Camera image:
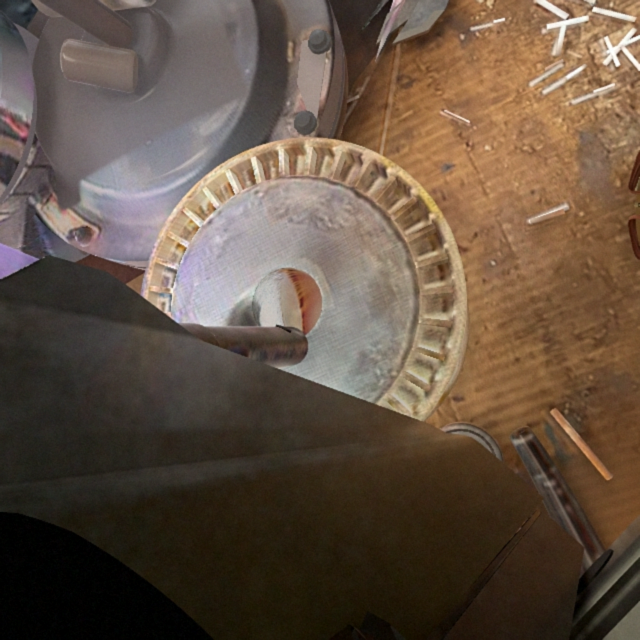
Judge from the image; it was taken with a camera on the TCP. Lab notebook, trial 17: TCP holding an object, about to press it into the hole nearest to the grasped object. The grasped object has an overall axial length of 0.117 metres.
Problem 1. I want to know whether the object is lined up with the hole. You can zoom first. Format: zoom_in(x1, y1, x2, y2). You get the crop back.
zoom_in(180, 210, 420, 450)
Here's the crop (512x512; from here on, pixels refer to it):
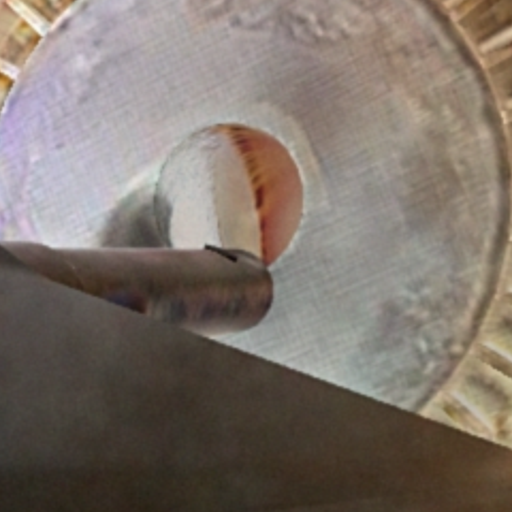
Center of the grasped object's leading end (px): (234,290)
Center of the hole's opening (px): (227,201)
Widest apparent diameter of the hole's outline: 159 px
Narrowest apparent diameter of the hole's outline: 147 px
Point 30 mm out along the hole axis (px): (155,175)
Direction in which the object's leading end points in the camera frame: [0.28, 0.01, 0.96]
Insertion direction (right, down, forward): [0.29, 0.10, 0.95]
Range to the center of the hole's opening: 19.7 cm
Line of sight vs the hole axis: 22°
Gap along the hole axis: 2.9 mm
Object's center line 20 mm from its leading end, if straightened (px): (188,283)
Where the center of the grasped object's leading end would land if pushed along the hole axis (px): (240,291)
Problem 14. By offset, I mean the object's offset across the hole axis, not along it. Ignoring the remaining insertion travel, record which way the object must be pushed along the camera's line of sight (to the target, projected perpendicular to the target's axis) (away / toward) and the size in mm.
Away, 6.5 mm
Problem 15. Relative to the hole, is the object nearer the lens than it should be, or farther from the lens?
Nearer
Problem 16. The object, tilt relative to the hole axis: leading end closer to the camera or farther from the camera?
Farther
